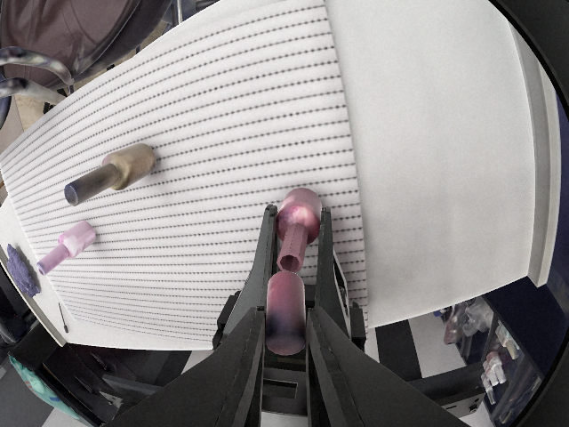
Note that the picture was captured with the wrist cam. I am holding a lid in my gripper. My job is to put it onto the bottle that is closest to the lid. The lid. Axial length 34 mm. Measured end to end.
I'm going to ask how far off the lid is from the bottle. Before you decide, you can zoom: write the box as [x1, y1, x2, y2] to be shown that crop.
[220, 220, 370, 370]
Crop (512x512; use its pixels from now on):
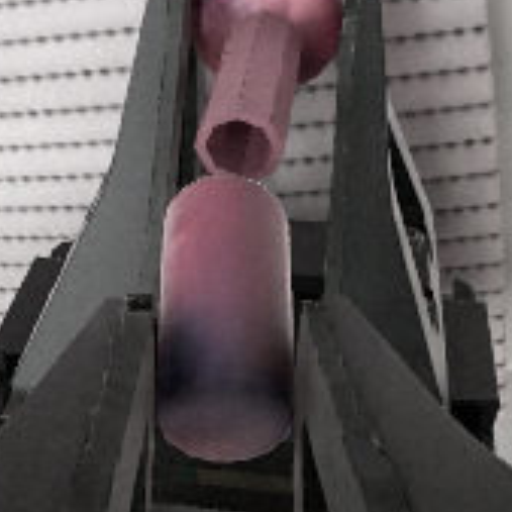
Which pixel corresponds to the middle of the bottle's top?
(239, 148)
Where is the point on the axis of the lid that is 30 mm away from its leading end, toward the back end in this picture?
(225, 398)
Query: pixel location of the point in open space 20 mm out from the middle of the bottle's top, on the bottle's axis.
(217, 245)
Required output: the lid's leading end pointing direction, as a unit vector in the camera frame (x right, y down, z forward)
[0.01, -0.39, 0.92]
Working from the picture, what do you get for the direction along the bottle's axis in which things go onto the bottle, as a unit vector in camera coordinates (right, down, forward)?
[0.14, -0.42, 0.90]
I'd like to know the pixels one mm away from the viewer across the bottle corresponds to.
5.9
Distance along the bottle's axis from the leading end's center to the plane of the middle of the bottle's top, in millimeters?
10.2 mm
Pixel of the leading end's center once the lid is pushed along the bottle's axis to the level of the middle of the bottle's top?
(236, 176)
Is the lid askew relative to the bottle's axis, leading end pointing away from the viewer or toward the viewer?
away
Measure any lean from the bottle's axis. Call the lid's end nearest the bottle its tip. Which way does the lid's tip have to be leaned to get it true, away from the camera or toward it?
Toward
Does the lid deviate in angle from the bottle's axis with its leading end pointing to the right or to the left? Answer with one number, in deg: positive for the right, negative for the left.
-8
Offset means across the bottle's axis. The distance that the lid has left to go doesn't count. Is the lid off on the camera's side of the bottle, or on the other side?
the other side
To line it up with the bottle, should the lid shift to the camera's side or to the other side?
the camera's side
